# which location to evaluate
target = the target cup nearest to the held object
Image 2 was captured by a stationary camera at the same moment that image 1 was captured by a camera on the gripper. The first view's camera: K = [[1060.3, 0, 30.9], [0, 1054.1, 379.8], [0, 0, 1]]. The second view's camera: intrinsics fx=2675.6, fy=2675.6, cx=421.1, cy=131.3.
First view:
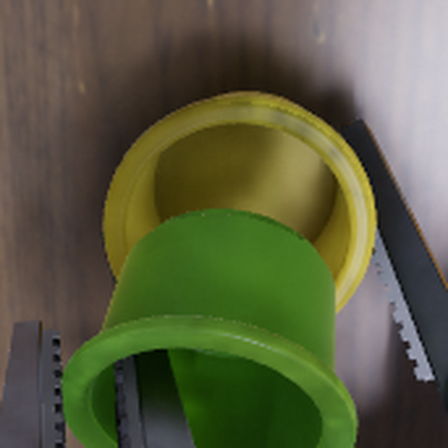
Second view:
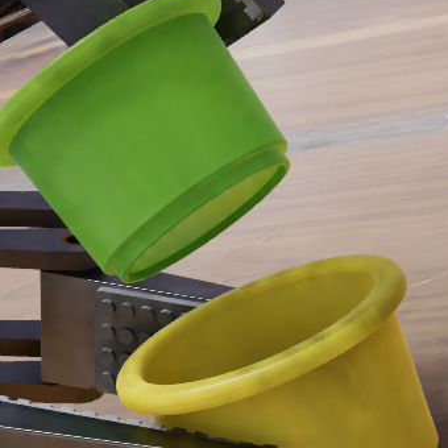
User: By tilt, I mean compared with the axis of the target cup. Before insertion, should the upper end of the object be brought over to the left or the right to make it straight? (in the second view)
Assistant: right

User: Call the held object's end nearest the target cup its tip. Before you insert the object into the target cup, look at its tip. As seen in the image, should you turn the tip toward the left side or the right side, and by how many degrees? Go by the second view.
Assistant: The left side, 12 degrees

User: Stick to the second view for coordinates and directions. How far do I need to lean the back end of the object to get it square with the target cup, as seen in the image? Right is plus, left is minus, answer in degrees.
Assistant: 12°

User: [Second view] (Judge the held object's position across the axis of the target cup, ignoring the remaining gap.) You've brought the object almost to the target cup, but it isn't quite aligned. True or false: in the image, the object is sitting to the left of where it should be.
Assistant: True

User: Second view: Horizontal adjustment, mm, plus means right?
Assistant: 1.1 mm

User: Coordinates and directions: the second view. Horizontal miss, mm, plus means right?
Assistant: -1.1 mm

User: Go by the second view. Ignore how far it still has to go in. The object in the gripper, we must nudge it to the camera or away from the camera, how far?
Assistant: To the camera, 1.5 mm.

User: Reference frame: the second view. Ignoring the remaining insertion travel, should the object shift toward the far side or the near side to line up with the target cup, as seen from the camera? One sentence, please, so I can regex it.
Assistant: It should shift toward the near side.

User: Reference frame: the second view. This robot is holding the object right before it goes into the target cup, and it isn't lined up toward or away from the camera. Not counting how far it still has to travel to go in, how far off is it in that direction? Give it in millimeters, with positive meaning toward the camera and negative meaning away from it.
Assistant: -1.5 mm

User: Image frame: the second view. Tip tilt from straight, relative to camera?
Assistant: 23° toward the camera.

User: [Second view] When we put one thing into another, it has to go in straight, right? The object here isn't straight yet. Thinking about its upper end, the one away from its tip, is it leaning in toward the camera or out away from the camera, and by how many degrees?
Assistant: Out away from the camera, 23 degrees.

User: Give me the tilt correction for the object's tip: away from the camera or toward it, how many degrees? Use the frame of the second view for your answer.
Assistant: Away from the camera, 23°
